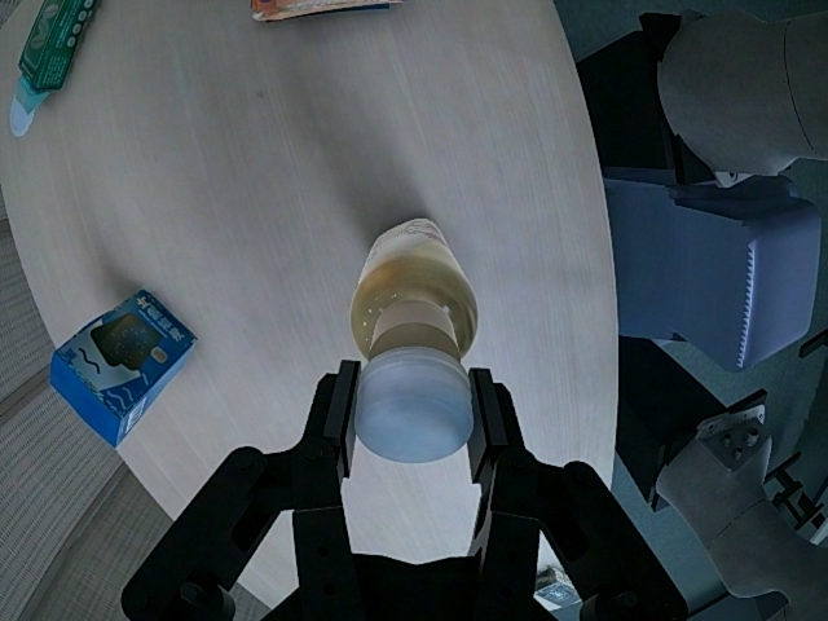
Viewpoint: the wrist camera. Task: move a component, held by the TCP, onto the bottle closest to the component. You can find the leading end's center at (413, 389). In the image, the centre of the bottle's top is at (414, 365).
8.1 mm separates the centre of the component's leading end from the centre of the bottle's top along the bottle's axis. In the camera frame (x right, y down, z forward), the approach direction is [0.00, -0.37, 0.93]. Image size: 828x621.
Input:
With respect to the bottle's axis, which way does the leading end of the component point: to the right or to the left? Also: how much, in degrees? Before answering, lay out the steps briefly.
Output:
Leading end at (413, 389)
20 mm back along its center line: (414, 432)
If it were straight, that would be at (414, 423)
The difference has a component of 0.1 px to the left
At about 3.1 px/mm, that's 0.1 / 3.1 = 0.0 mm
Its back end leans asin(0.0 / 20) = 0° that way
Answer: 0°

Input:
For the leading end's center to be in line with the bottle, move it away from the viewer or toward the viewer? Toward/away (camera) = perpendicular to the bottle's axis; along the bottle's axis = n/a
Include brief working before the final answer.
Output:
Leading end at (413, 389), bottle at (414, 365)
Gap along the axis ≈ 8.1 mm
Pushed straight on, it lands at (413, 377)
Its miss has a component of 12.5 px away from the viewer
Scale that way ≈ 2.24 px/mm
Offset = 12.5 / 2.24 = 5.6 mm
Answer: toward

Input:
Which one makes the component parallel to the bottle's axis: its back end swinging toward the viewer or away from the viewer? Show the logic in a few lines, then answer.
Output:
If it were straight, the component would be seen about 34° from end-on
It's seen about 46° from end-on
Its back end leans 46 - 34 = 12° away from the viewer, so its leading end points toward the viewer
Answer: toward

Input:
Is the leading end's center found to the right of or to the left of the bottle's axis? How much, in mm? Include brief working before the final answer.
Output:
Leading end at (413, 389), bottle at (414, 365)
Gap along the axis ≈ 8.1 mm
Pushed straight on, it lands at (413, 377)
Its miss has a component of 0.6 px to the left
Scale that way ≈ 2.62 px/mm
Offset = 0.6 / 2.62 = 0.2 mm
Answer: left, 0.2 mm
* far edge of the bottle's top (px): (414, 403)
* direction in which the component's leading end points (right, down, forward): [0.00, -0.55, 0.83]
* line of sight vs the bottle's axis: 30°
